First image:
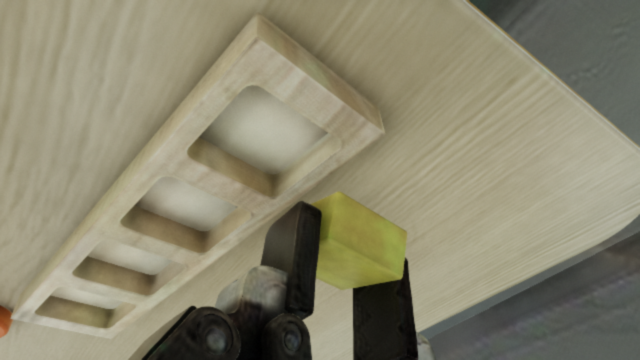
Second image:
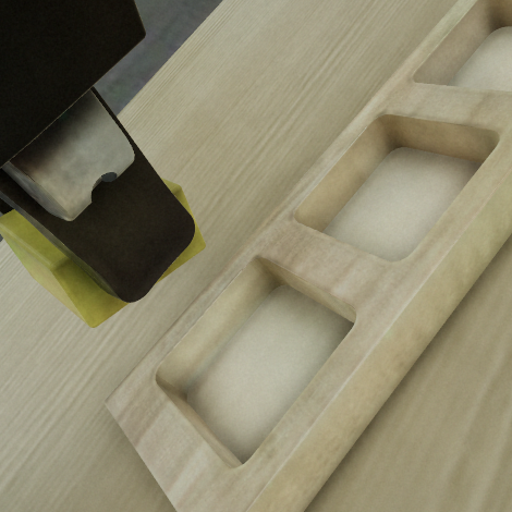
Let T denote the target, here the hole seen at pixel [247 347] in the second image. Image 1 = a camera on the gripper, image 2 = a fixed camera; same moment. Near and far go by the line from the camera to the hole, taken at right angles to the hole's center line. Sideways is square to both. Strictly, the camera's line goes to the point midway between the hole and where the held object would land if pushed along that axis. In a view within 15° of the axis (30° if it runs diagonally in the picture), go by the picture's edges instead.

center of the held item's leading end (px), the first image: (345, 222)
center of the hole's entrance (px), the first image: (264, 149)
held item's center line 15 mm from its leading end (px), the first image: (337, 262)
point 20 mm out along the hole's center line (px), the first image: (263, 195)
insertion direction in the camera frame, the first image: [-0.08, -0.75, 0.65]
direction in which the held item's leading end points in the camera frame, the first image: [0.21, -0.83, 0.52]
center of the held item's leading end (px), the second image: (119, 264)
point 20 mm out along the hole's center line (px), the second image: (188, 295)
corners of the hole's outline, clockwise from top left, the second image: (257, 252), (366, 313), (234, 476), (149, 375)
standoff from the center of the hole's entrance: 18.2 mm
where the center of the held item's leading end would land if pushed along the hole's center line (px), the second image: (170, 306)
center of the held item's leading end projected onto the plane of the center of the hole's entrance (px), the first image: (339, 182)
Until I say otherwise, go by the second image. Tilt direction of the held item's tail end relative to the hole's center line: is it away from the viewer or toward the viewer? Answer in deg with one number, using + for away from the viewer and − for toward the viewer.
-5.8
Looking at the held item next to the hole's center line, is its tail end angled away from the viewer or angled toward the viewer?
toward
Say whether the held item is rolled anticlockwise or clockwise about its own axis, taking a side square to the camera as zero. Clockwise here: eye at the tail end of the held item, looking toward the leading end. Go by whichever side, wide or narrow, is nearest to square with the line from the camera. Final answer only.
anticlockwise
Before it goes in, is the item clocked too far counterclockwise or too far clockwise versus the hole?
counterclockwise
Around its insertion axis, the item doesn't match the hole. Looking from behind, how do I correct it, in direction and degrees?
Clockwise by 5.6°
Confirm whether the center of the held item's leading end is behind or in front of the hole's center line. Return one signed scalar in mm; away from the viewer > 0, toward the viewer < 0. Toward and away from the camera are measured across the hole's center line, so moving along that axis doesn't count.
32.6
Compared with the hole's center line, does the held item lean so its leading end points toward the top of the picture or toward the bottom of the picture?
down
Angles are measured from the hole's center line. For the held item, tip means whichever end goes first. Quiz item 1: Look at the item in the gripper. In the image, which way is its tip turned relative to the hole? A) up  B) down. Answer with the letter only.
B
